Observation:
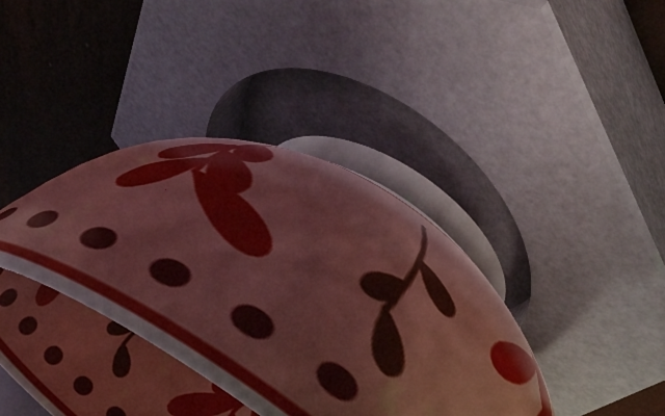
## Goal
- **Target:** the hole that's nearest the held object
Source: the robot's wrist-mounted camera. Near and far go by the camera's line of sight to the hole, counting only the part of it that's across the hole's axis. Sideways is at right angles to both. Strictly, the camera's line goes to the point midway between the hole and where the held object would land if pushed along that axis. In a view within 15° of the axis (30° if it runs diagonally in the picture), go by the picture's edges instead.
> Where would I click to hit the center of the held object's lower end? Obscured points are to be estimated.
[376, 241]
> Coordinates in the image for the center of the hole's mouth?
[353, 230]
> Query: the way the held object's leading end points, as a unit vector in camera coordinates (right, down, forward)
[0.52, -0.69, 0.50]
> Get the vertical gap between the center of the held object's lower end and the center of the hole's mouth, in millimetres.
4.7 mm
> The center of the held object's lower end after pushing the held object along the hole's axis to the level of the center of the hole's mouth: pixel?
[388, 226]
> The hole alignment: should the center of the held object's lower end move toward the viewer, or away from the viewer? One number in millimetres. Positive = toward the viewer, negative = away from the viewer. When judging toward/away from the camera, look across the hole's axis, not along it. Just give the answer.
-8.5
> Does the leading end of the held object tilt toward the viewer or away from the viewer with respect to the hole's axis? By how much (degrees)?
toward, 6°
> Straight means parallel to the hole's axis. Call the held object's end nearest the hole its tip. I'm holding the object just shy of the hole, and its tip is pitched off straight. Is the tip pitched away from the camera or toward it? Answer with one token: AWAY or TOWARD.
TOWARD
